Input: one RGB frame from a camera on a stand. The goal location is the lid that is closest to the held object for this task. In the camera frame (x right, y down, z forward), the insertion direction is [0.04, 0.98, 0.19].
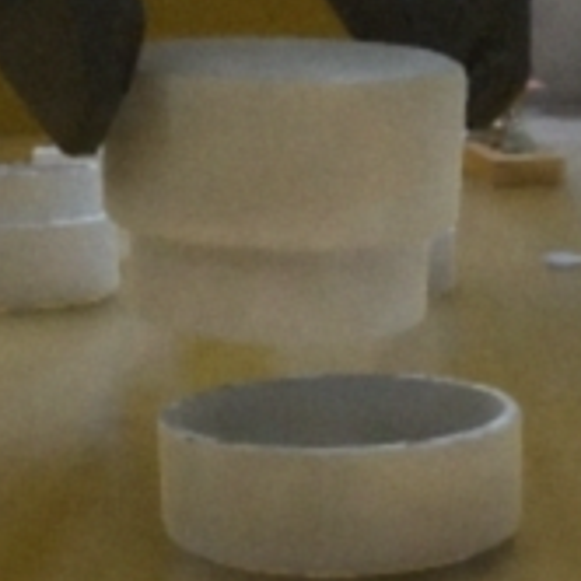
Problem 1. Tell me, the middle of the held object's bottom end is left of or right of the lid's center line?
Left
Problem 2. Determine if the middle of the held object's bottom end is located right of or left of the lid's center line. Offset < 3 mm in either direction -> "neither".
Left
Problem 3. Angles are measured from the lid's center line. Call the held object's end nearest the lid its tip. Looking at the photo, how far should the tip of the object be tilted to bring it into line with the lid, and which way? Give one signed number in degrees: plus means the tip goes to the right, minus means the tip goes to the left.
3.8°
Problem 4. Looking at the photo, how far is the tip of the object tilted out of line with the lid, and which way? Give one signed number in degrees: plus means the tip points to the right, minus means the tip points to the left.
-3.8°
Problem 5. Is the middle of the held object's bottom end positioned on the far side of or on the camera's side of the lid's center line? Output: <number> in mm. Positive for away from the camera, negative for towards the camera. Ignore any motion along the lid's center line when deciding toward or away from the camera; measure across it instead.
8.4
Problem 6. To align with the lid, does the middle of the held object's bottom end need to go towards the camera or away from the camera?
Towards
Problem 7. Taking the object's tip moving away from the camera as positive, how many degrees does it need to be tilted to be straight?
-5.7°
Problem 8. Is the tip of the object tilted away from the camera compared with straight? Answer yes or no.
yes
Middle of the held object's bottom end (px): [276, 304]
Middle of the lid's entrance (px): [337, 408]
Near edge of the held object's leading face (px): [273, 344]
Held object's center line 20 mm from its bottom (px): [283, 98]
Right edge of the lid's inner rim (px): [505, 403]
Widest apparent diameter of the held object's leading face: 296 px
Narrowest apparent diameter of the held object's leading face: 74 px
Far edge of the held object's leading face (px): [278, 270]
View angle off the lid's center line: 77.6°
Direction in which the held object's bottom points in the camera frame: [-0.02, 0.96, 0.29]
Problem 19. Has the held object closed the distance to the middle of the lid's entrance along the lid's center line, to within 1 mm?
No
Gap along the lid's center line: 8.7 mm
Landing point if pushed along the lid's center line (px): [279, 391]
